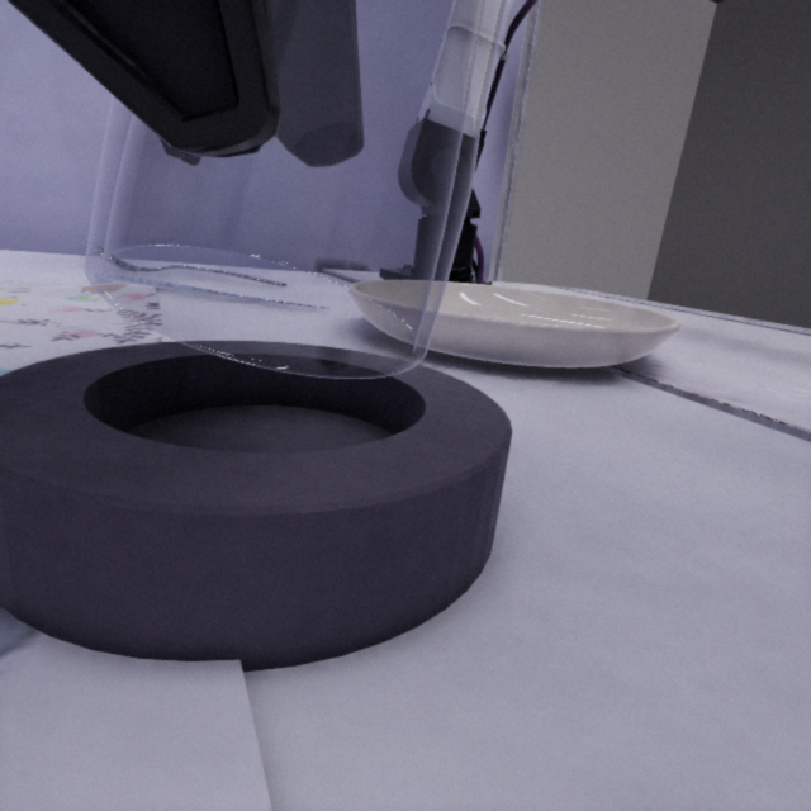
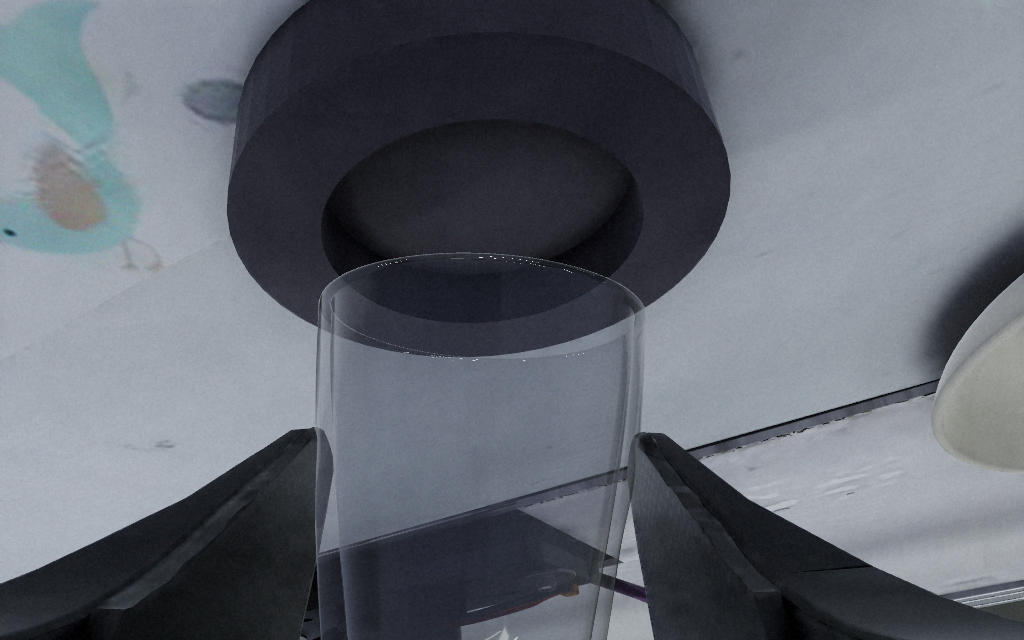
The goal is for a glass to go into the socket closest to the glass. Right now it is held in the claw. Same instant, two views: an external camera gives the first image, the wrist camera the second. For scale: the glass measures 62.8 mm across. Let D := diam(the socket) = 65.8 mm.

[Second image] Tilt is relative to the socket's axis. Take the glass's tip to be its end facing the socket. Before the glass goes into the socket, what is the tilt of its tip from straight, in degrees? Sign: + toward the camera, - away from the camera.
+13°
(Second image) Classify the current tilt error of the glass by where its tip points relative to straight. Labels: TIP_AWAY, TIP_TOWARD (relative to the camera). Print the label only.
TIP_TOWARD
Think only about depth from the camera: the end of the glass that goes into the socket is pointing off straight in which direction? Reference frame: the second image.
Toward the camera
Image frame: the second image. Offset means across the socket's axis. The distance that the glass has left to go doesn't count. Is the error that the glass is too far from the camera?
Yes
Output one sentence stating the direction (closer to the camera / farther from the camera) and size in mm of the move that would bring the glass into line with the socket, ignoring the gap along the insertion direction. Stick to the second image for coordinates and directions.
Move it 0.9 mm closer to the camera.
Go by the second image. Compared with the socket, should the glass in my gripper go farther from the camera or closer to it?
It should go closer to the camera.
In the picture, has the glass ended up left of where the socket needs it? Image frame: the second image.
Yes
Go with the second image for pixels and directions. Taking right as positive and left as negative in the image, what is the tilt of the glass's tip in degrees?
7°
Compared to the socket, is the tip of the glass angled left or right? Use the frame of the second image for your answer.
Right.
